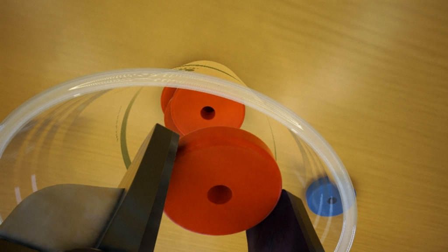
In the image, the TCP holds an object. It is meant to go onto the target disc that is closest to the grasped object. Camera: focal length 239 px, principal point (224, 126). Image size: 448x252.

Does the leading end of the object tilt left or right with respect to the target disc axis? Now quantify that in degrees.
3.7° left
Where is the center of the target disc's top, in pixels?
(207, 113)
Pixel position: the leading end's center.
(218, 174)
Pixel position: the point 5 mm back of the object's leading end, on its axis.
(219, 185)
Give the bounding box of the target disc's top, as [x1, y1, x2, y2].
[170, 77, 244, 144]
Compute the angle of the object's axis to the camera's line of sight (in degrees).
39.4
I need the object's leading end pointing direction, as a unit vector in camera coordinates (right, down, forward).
[-0.06, -0.47, 0.88]
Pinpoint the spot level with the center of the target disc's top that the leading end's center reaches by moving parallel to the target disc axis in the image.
(221, 114)
